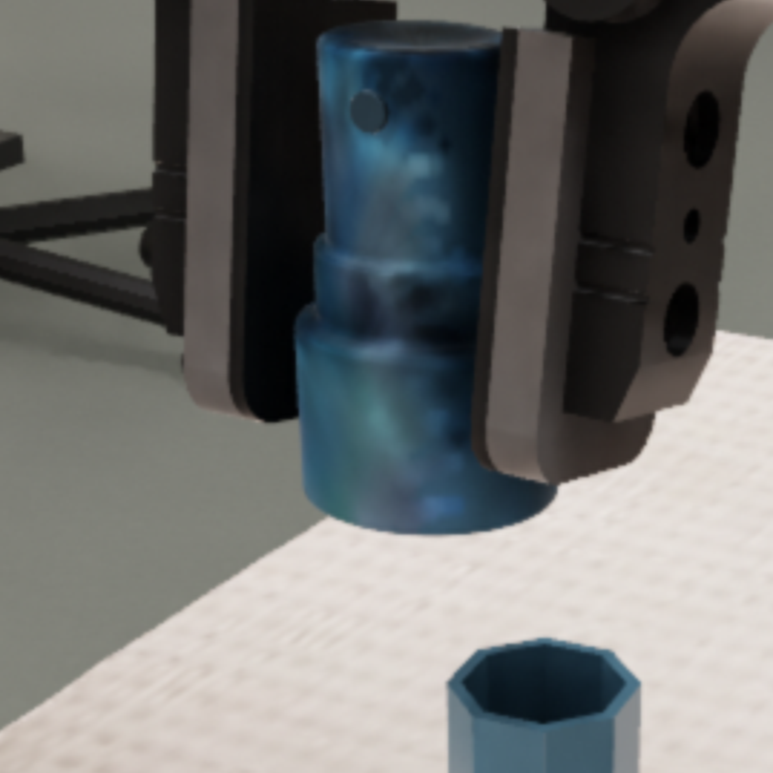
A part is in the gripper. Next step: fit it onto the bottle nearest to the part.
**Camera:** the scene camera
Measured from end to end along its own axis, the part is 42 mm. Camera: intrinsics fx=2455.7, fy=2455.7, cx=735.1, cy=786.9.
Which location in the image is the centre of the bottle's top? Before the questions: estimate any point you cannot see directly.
(544, 681)
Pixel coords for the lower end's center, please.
(431, 493)
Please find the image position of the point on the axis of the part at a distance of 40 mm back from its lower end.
(424, 56)
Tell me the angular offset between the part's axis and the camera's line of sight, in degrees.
69°
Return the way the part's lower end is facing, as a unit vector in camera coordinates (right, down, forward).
[-0.04, 0.89, 0.46]
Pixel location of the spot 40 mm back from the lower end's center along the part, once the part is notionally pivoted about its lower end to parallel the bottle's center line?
(418, 62)
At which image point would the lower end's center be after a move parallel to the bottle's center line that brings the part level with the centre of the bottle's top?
(437, 682)
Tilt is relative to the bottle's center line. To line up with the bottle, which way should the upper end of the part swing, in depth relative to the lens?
Toward the lens
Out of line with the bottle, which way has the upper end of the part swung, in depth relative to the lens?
Away from the lens
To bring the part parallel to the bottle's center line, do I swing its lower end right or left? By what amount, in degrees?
right, 1°
